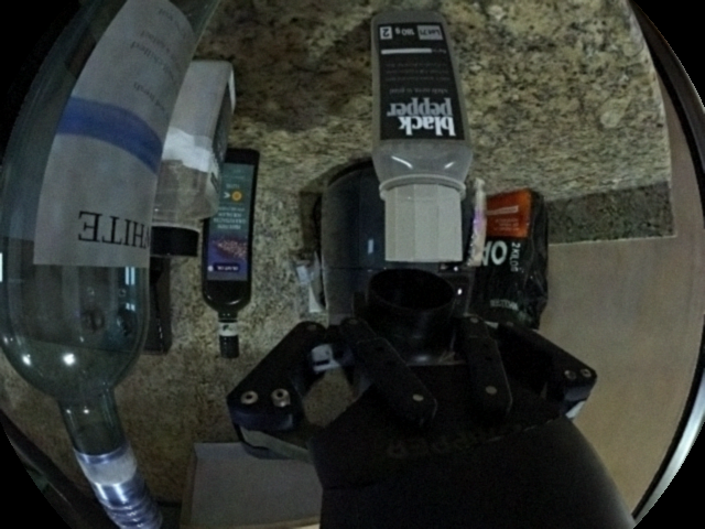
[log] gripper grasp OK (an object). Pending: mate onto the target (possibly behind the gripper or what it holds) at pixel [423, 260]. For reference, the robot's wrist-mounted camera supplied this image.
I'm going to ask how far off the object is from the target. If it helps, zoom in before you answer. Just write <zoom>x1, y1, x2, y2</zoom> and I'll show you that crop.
<zoom>320, 210, 520, 410</zoom>
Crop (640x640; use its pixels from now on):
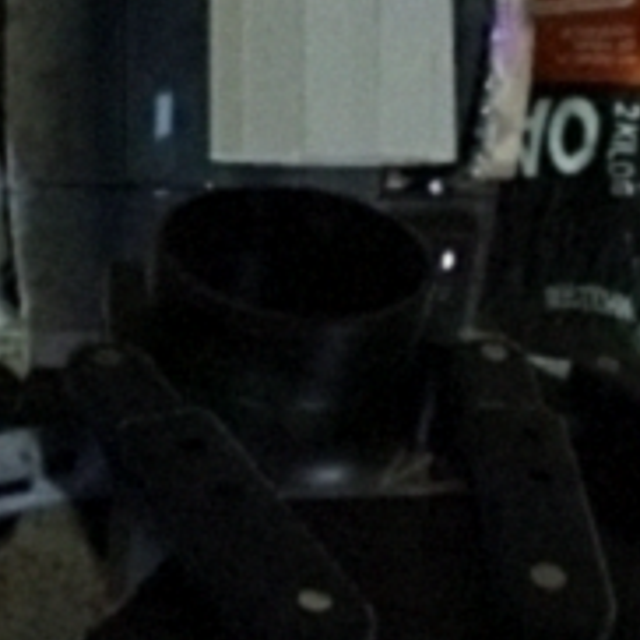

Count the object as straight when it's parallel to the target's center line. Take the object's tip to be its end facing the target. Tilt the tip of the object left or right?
Left

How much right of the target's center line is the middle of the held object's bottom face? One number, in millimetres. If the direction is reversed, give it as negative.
-5

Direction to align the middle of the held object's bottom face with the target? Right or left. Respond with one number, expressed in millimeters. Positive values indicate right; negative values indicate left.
5

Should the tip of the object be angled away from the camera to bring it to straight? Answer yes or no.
yes

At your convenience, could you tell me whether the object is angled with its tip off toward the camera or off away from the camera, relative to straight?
Toward
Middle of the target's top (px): [330, 160]
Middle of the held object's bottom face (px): [298, 242]
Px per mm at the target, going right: 5.9
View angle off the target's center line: 87°
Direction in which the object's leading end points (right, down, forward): [0.03, -0.91, -0.41]
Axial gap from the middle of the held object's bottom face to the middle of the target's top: 13 mm
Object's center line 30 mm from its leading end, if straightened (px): [290, 425]
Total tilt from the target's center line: 26°
